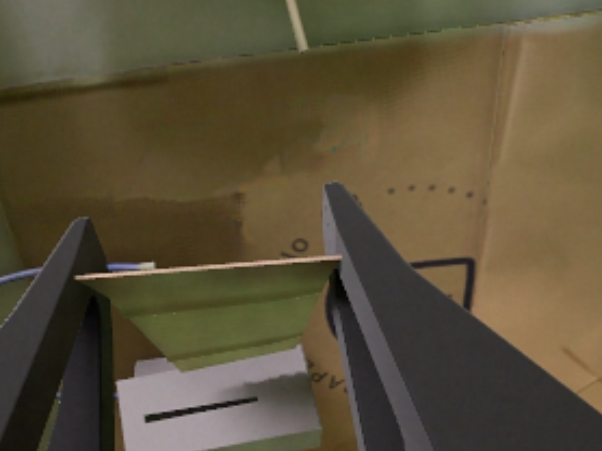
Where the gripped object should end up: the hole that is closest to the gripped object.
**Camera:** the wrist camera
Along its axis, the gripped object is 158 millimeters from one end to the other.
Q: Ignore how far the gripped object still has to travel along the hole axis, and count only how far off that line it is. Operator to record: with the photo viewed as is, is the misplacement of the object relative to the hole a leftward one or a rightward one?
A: Rightward
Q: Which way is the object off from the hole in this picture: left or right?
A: right
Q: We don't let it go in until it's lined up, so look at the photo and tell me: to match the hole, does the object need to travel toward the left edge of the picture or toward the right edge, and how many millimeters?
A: Toward the left edge, 20 mm
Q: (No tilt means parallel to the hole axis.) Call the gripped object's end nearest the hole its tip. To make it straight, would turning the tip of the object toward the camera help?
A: Yes
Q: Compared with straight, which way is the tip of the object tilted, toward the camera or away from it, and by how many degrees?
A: Away from the camera, 15°
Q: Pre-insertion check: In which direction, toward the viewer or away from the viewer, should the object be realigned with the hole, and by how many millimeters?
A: Toward the viewer, 7 mm
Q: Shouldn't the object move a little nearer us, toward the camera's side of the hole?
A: Yes
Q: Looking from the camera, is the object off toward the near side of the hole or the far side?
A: Far side
